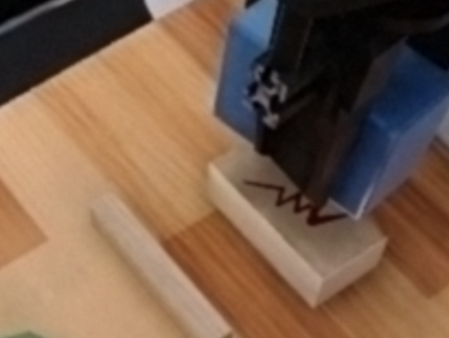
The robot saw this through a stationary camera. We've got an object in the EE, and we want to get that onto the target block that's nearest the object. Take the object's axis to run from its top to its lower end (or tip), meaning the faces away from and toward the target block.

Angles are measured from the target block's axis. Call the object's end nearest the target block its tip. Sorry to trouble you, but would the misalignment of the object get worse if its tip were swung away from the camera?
No
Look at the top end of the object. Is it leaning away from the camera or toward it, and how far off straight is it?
Away from the camera, 5 degrees
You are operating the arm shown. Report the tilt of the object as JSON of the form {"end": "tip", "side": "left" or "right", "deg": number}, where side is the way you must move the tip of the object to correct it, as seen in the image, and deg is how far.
{"end": "tip", "side": "right", "deg": 3}
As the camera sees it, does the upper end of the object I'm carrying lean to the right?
Yes
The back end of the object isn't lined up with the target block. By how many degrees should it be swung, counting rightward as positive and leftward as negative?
-3°
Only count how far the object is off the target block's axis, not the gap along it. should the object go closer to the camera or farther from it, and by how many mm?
closer to the camera, 3.4 mm
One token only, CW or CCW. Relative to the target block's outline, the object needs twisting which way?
CW
